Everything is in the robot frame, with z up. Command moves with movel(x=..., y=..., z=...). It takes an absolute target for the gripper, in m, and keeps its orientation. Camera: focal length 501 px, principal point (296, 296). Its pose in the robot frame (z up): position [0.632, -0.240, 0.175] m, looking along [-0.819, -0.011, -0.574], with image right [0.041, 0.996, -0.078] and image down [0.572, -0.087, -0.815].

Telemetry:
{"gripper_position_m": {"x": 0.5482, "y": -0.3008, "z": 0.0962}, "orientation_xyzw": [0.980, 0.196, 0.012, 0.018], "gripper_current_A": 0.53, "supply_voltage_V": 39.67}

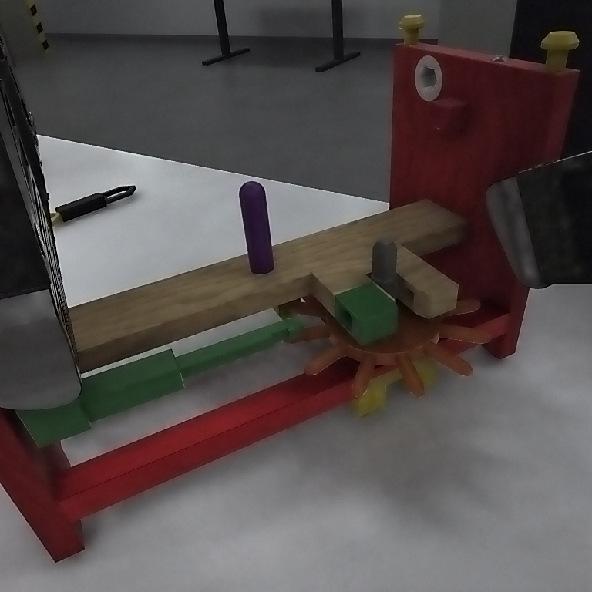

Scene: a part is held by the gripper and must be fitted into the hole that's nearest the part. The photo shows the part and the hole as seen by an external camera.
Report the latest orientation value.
[0.980, 0.196, 0.012, 0.018]
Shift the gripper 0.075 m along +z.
movel(x=0.5482, y=-0.3008, z=0.1712)
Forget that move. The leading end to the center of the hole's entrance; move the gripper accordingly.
movel(x=0.5435, y=-0.2883, z=0.0934)
